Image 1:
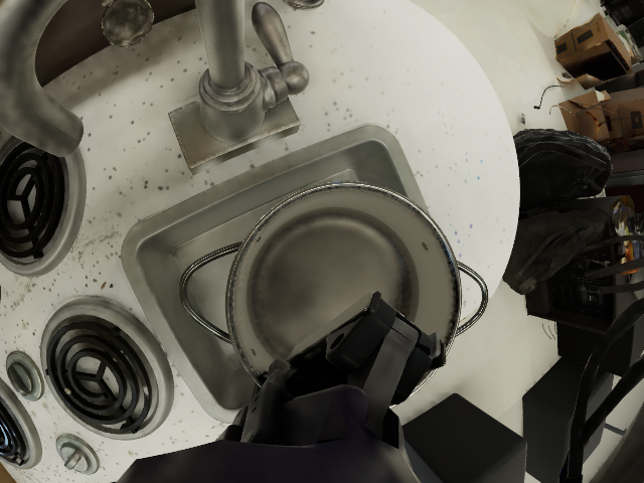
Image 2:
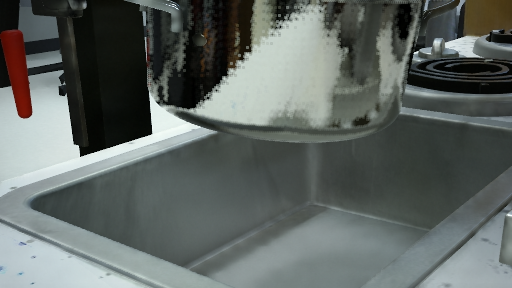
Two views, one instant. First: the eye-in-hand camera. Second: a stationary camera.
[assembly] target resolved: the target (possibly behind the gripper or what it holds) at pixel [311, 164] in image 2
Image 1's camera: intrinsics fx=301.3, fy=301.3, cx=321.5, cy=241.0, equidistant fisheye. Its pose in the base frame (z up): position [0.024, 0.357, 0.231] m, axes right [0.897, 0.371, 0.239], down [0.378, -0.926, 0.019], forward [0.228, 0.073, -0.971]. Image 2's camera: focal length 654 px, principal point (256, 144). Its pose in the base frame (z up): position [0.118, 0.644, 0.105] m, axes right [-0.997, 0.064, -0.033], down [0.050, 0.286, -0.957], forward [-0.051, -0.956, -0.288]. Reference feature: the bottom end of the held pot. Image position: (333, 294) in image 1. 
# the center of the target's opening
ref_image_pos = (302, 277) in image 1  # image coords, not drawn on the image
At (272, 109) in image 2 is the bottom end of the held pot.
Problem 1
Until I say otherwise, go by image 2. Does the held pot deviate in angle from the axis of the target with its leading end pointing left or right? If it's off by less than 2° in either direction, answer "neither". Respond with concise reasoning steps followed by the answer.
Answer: Leading end at (272, 109)
30 mm back along its center line: (278, 46)
If it were straight, that would be at (270, 46)
The difference has a component of 8.1 px right
At about 2.16 px/mm, that's 8.1 / 2.16 = 3.7 mm
Its tail end leans asin(3.7 / 30) = 7° that way, so its leading end points left
Final answer: Left
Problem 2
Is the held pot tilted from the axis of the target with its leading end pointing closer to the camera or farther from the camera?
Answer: Farther
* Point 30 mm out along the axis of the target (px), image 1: (310, 283)
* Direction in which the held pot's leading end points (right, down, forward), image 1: [-0.14, 0.07, 0.99]
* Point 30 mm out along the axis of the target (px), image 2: (311, 104)
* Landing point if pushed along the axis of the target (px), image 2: (273, 165)
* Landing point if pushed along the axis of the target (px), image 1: (323, 287)
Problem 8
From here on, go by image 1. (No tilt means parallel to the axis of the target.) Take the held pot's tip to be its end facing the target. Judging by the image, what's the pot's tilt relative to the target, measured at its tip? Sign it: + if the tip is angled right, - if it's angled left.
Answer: 5°
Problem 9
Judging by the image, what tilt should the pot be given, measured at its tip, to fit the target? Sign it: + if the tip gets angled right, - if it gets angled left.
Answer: -5°
